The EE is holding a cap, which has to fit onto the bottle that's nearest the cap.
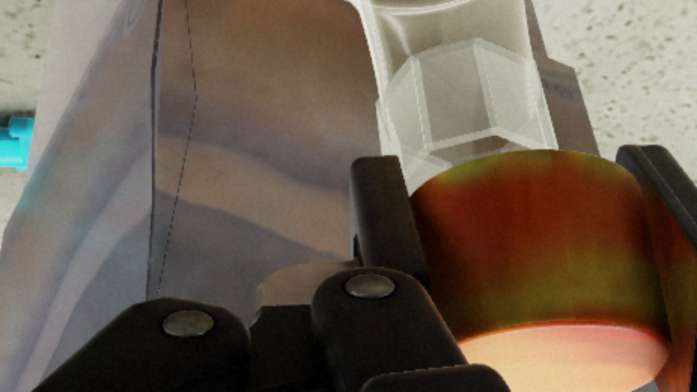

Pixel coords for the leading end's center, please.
x=519, y=206
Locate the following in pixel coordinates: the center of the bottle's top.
x=478, y=195
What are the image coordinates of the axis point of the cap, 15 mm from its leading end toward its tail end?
x=532, y=314
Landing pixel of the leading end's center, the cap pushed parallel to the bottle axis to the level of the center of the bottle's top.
x=507, y=155
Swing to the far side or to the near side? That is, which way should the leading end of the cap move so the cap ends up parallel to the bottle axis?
far side
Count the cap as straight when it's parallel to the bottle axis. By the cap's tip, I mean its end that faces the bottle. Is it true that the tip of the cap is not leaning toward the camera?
No
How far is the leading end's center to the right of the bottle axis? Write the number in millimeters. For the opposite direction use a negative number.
+4.9
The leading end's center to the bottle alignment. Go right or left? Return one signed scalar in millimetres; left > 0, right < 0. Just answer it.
+4.9
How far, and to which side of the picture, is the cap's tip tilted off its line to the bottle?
4.5° to the right
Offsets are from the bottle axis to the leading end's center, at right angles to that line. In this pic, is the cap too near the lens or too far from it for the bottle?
Too near
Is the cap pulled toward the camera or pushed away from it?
pulled
